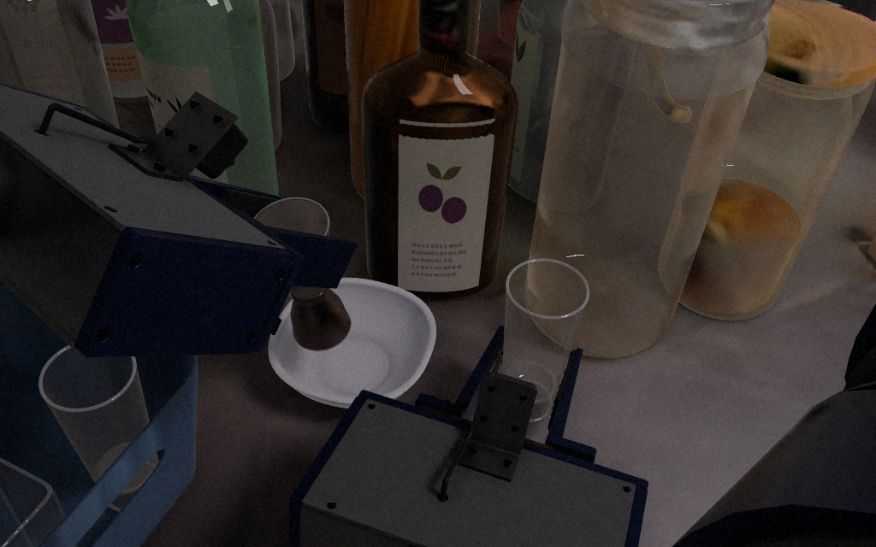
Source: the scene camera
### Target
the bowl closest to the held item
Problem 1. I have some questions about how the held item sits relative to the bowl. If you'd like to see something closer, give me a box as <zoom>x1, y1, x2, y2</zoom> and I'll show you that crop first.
<zoom>140, 100, 520, 480</zoom>
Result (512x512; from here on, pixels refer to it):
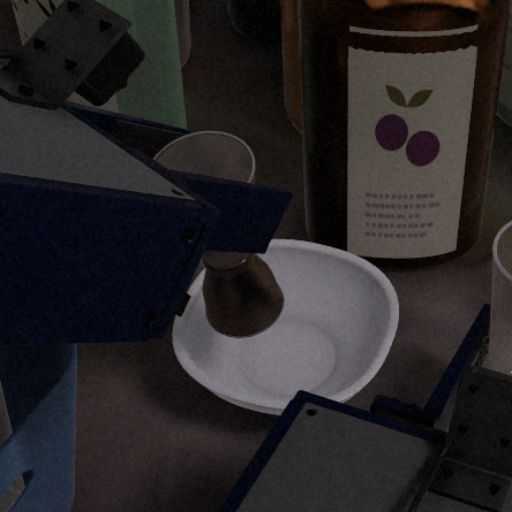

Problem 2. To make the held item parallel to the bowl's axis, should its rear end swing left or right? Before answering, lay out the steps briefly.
Lower end at (245, 305)
50 mm back along its center line: (221, 236)
If it were straight, that would be at (238, 224)
The difference has a component of 16.8 px left
At about 2.48 px/mm, that's 16.8 / 2.48 = 6.8 mm
Its rear end leans asin(6.8 / 50) = 8° that way, so its lower end points right
Answer: right

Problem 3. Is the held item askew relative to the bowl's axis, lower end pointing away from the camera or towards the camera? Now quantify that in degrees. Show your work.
If it were straight, the held item would be seen about 42° from end-on
It's seen about 36° from end-on
Its rear end leans 42 - 36 = 6° towards the camera, so its lower end points away from the camera
Answer: away, 6°

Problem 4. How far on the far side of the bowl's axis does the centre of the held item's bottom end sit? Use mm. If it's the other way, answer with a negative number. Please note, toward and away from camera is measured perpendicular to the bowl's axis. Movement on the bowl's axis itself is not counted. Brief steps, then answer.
Lower end at (245, 305), bowl at (287, 317)
Gap along the axis ≈ 24.2 mm
Pushed straight in, it lands at (248, 340)
Its miss has a component of 20.3 px towards the camera
Scale that way ≈ 1.65 px/mm
Offset = 20.3 / 1.65 = 12.3 mm
Answer: -12.3
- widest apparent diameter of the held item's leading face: 80 px
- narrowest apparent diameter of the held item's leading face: 63 px
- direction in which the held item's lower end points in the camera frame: [0.08, 0.61, 0.79]
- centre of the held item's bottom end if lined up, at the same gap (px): (285, 281)
